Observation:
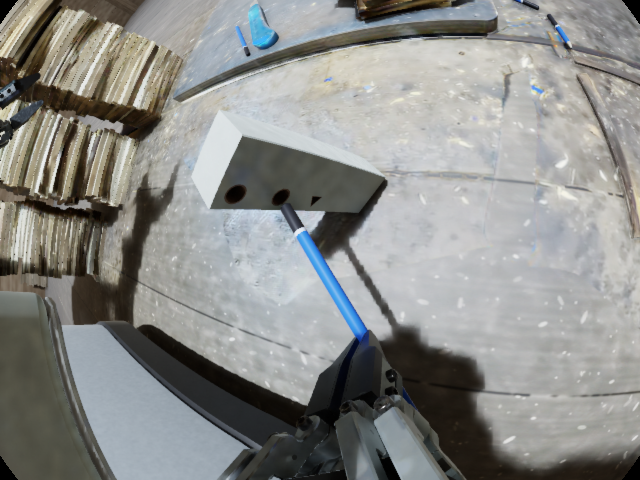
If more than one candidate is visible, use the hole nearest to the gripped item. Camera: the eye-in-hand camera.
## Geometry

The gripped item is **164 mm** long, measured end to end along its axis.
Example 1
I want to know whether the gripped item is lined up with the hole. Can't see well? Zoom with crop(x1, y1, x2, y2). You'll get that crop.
crop(240, 150, 340, 250)
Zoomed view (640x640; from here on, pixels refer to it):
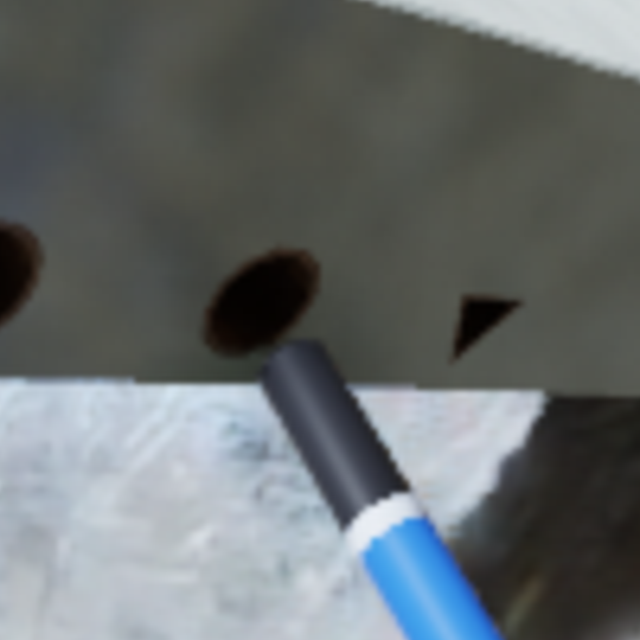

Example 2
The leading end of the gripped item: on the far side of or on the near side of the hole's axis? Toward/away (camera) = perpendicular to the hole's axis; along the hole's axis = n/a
far side

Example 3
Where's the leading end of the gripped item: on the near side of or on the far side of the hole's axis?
far side

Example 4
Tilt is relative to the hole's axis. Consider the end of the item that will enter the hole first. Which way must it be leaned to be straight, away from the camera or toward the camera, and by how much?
Away from the camera, 4°

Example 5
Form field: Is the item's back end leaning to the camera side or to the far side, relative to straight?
The back end leans 4° to the far side.

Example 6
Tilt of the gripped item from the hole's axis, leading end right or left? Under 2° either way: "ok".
right
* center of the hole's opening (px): (261, 303)
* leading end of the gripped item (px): (284, 354)
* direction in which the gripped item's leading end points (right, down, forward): [-0.50, -0.80, 0.33]
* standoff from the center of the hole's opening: 0.20 cm
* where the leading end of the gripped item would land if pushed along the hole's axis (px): (273, 341)
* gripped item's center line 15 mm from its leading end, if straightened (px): (372, 458)
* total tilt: 9°
